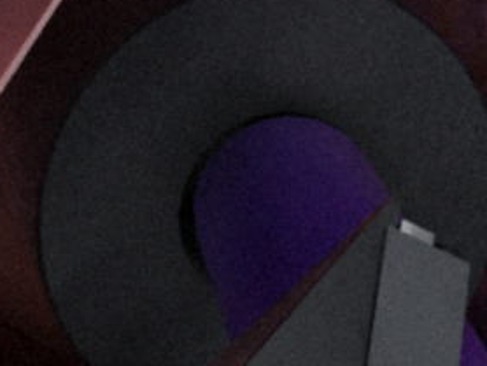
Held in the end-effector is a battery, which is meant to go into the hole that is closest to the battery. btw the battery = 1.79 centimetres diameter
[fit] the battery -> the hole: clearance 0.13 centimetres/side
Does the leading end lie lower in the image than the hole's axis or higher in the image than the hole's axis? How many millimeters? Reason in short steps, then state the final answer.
Leading end at [283, 201], hole at [279, 210]
Gap along the axis ≈ 6.3 mm
Pushed straight in, it lands at [267, 182]
Its miss has a component of 28.8 px up in the image
Scale that way ≈ 9.5 px/mm
Offset = 28.8 / 9.5 = 3.0 mm
Answer: Higher, 3.0 mm

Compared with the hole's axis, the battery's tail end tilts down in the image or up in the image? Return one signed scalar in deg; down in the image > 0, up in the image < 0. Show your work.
Leading end at [283, 201]
10 mm back along its center line: [300, 238]
If it were straight, that would be at [311, 232]
The difference has a component of 4.5 px down in the image
At about 10.33 px/mm, that's 4.5 / 10.33 = 0.4 mm
Its tail end leans asin(0.4 / 10) = 2° that way, so its leading end points up in the image
Answer: +2

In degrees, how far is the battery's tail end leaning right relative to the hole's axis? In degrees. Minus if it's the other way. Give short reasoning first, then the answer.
Leading end at [283, 201]
10 mm back along its center line: [300, 238]
If it were straight, that would be at [311, 232]
The difference has a component of 10.5 px left
At about 10.44 px/mm, that's 10.5 / 10.44 = 1.0 mm
Its tail end leans asin(1.0 / 10) = 6° that way, so its leading end points right
Answer: -6
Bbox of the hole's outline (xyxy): [178, 111, 376, 308]
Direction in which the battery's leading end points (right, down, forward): [-0.22, -0.20, 0.96]
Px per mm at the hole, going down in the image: 9.5
